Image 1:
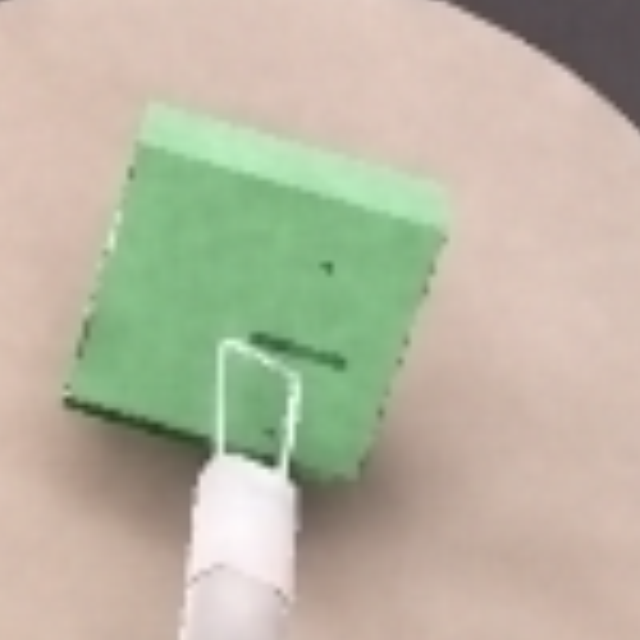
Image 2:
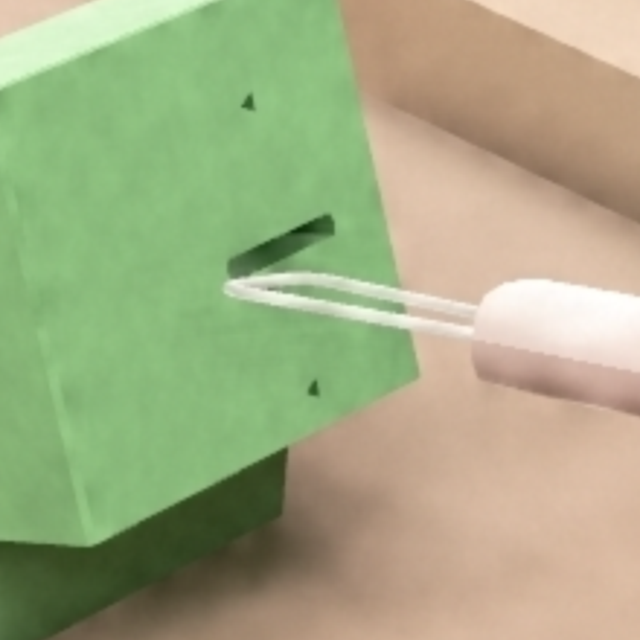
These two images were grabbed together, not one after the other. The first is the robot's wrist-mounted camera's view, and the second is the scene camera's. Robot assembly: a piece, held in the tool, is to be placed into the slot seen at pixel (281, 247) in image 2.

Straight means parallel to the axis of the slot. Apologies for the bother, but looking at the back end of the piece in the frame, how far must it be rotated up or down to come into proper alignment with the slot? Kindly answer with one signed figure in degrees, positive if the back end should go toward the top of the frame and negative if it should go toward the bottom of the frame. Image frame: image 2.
+8.2°
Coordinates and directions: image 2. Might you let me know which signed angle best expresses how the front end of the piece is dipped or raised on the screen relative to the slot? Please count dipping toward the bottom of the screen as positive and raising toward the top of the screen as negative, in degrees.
-8.2°
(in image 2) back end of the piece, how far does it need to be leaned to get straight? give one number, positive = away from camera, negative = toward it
-4.7°
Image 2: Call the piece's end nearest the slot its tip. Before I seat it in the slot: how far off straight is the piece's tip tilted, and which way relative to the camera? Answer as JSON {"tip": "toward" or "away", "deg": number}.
{"tip": "toward", "deg": 4.7}
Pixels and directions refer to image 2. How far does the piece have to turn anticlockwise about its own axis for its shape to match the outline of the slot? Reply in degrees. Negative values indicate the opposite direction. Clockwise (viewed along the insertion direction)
14.5
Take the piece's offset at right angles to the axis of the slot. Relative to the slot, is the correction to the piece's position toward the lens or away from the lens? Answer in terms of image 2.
Away from the lens
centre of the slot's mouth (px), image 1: (298, 351)
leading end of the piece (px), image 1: (260, 354)
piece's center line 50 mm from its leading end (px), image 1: (236, 615)
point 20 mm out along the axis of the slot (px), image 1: (295, 422)
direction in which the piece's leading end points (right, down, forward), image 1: [0.13, -0.53, 0.84]
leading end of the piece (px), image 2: (257, 281)
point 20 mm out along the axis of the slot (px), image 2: (450, 249)
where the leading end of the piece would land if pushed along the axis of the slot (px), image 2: (246, 280)
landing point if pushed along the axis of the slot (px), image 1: (260, 349)
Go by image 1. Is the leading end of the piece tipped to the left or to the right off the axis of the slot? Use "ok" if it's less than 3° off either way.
ok
